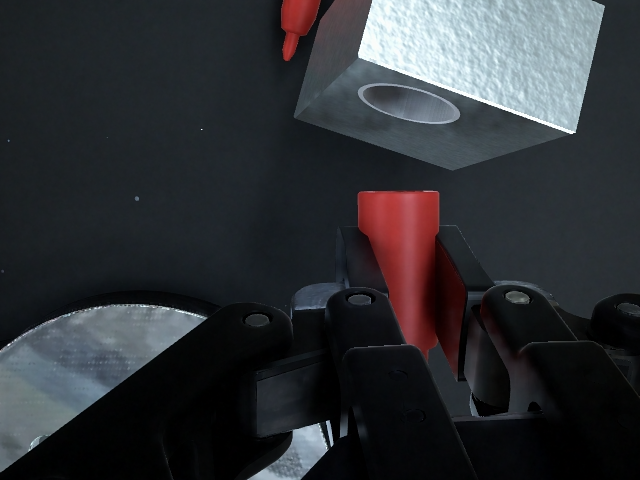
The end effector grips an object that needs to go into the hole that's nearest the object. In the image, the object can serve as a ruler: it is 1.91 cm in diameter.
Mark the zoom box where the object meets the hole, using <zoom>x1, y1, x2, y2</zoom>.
<zoom>170, 20, 530, 380</zoom>
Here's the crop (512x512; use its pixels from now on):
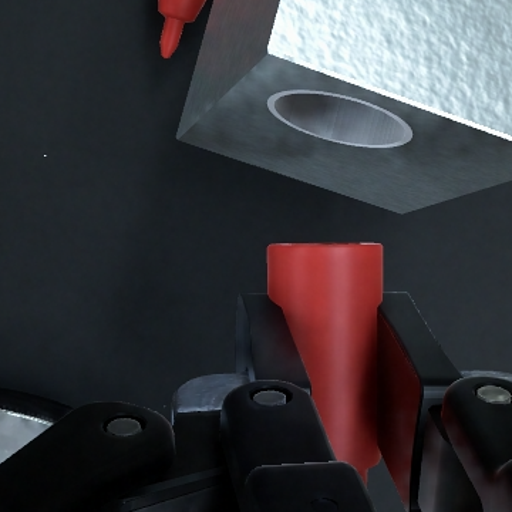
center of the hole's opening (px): [339, 120]
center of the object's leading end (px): [324, 243]
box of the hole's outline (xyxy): [274, 93, 404, 145]
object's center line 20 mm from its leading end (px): [324, 363]
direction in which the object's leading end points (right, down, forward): [-0.01, -1.00, -0.09]
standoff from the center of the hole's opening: 22 mm
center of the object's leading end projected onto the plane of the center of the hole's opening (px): [357, 116]
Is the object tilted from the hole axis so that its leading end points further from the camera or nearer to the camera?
nearer
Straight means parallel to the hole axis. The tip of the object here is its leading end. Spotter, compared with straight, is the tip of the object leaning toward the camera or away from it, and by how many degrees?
Toward the camera, 12°
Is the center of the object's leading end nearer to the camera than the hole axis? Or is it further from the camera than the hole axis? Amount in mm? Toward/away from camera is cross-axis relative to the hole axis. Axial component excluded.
nearer, 4 mm
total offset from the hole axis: 5 mm
